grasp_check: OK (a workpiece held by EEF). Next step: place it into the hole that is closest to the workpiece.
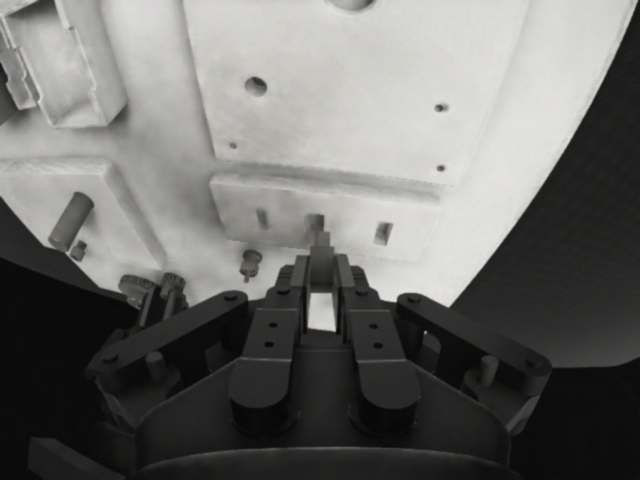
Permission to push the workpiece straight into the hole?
No. Tilt the workpiece's tail end 7 degrees left and 11 degrees towards the camera, pivoting on its leading end. Shift the workpiece 5 mm left. Then slide it straight in.
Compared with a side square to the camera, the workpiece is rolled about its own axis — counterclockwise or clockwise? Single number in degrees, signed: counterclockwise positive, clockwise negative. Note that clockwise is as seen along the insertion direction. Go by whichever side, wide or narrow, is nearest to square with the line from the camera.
0
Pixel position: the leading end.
(322, 238)
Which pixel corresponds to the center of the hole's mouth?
(313, 225)
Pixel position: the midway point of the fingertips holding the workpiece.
(321, 279)
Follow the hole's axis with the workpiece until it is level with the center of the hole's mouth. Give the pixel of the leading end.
(323, 227)
